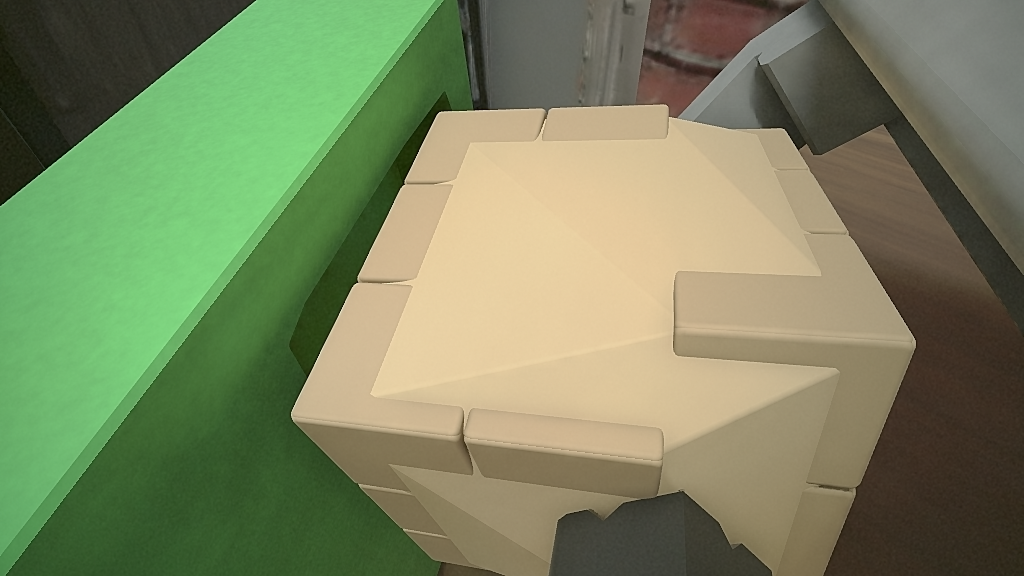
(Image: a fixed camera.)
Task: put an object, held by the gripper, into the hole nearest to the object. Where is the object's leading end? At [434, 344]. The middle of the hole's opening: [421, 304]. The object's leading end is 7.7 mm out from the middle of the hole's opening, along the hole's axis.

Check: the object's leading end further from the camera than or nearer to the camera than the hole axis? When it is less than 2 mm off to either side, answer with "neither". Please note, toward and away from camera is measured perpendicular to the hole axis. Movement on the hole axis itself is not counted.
nearer

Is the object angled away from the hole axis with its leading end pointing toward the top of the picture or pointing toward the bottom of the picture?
down

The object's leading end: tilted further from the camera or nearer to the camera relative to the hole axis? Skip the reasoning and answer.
further

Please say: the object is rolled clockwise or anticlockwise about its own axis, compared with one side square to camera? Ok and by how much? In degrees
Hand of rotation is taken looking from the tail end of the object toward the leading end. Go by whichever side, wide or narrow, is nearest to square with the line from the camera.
clockwise, 33°

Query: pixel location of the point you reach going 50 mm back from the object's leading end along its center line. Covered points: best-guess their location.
[752, 369]

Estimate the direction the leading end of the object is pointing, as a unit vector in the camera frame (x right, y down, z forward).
[-0.97, -0.05, 0.24]

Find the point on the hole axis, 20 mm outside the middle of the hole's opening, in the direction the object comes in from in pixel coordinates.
[522, 321]

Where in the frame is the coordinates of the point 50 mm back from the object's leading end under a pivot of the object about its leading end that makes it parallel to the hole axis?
[747, 403]

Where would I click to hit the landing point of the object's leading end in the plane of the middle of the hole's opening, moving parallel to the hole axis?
[392, 336]
